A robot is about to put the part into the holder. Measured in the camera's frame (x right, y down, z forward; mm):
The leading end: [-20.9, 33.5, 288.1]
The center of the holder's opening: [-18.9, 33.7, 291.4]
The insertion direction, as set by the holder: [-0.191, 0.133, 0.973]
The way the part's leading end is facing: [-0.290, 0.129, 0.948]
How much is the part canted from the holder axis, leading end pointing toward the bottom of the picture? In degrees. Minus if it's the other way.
0.0
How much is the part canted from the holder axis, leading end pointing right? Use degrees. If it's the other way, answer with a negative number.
-5.8
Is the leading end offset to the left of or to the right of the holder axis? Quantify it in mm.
3 mm left
